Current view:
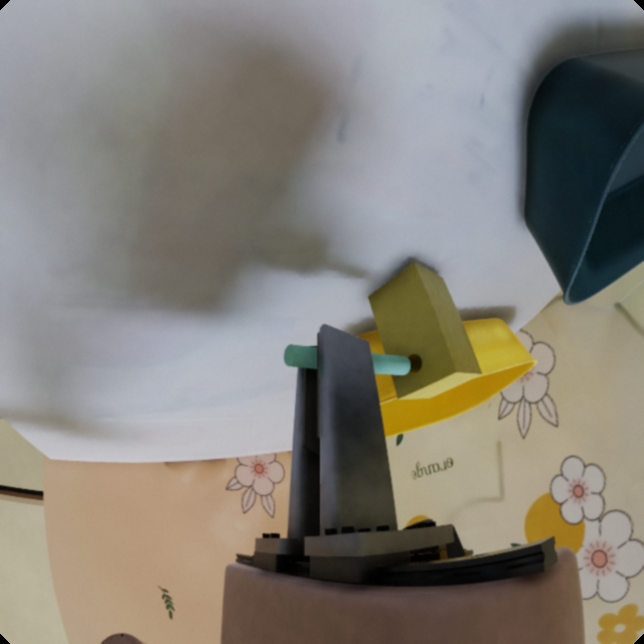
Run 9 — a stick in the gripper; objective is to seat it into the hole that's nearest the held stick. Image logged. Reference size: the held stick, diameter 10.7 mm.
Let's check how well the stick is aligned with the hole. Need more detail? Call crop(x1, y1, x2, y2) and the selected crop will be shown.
crop(350, 300, 460, 410)
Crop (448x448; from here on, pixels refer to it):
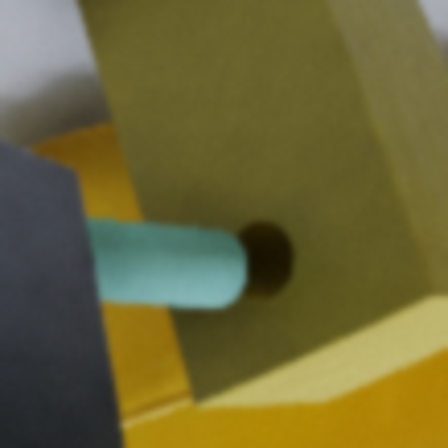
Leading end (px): x=218, y=269
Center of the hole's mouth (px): x=260, y=260
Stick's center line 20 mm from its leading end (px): x=117, y=261
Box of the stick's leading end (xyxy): [189, 230, 248, 308]
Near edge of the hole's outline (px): x=293, y=263
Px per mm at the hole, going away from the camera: 5.8
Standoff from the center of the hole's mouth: 7.1 mm
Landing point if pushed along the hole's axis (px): x=247, y=272
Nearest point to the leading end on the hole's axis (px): x=231, y=257

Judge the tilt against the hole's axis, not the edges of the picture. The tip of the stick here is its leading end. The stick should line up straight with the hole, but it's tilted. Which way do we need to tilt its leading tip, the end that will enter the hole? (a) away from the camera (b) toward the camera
a

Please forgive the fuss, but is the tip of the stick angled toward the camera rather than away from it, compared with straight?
Yes

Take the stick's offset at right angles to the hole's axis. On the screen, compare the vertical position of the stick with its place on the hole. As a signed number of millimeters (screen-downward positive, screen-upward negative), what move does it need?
-1.8 mm

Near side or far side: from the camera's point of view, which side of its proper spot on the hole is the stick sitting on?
Far side

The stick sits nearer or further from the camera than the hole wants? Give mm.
Further, 2.0 mm.
